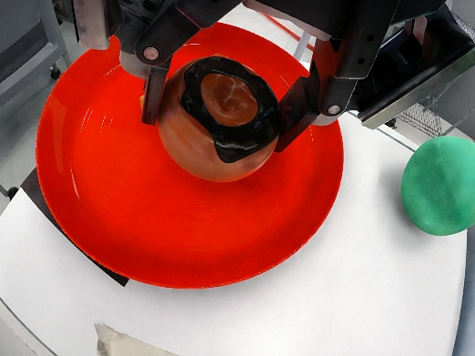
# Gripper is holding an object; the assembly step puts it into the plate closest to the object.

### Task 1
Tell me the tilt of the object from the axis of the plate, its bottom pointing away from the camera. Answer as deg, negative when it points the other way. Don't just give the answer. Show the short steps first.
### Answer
Bottom at (212, 128)
20 mm back along its center line: (226, 103)
If it were straight, that would be at (216, 102)
The difference has a component of 0.3 px away from the camera
At about 1.7 px/mm, that's 0.3 / 1.7 = 0.2 mm
Its top leans asin(0.2 / 20) = 1° that way, so its bottom points toward the camera
Final answer: -1
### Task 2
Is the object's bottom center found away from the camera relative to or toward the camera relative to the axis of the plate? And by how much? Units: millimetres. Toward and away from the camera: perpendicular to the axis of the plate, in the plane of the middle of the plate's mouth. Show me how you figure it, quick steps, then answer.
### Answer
Bottom at (212, 128), plate at (192, 111)
Gap along the axis ≈ 6.3 mm
Pushed straight in, it lands at (211, 135)
Its miss has a component of 21.8 px toward the camera
Scale that way ≈ 1.51 px/mm
Offset = 21.8 / 1.51 = 14.4 mm
Final answer: Toward, 14.4 mm
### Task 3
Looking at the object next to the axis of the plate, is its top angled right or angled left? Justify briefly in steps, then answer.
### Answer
Bottom at (212, 128)
20 mm back along its center line: (226, 103)
If it were straight, that would be at (216, 102)
The difference has a component of 9.6 px right
At about 2.23 px/mm, that's 9.6 / 2.23 = 4.3 mm
Its top leans asin(4.3 / 20) = 12° that way, so its bottom points left
Final answer: Right
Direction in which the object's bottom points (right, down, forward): [-0.49, 0.52, 0.70]
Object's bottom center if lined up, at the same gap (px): (193, 104)
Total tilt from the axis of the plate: 13°
